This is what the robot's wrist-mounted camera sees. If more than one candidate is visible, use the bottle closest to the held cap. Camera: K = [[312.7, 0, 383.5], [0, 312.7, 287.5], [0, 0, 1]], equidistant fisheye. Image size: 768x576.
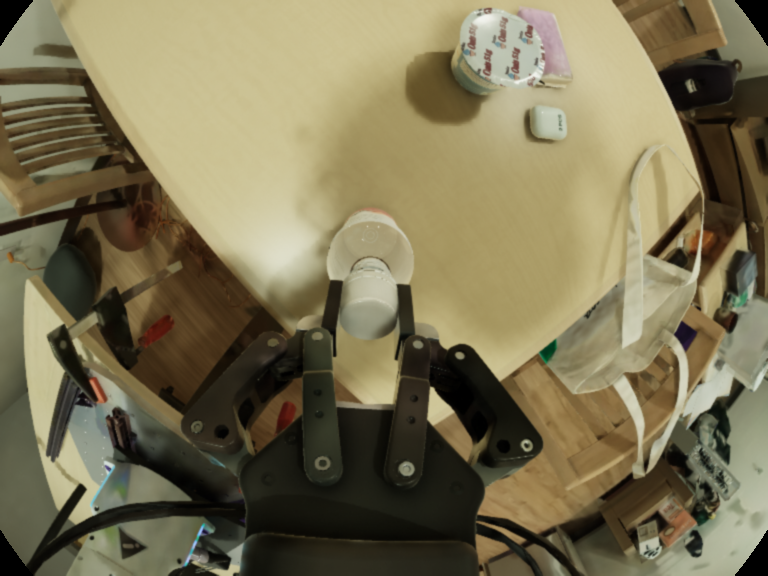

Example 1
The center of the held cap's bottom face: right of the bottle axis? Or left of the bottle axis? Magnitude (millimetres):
left, 0.3 mm
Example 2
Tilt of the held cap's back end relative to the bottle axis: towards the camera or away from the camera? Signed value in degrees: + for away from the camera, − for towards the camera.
20.3
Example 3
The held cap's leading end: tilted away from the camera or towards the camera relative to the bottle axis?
towards
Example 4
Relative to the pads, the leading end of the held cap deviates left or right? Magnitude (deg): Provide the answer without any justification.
right, 0.1 deg
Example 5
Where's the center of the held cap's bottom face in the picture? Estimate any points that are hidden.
(369, 291)
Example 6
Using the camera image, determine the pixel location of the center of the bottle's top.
(370, 287)
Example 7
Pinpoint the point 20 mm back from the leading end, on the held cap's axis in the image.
(368, 316)
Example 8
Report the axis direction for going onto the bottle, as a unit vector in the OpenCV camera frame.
[-0.04, -0.31, 0.95]
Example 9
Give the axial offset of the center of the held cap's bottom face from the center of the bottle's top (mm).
6.8 mm
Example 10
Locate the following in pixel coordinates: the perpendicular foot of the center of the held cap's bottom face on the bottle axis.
(370, 290)
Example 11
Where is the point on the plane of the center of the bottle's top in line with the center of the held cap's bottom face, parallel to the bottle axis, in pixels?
(369, 288)
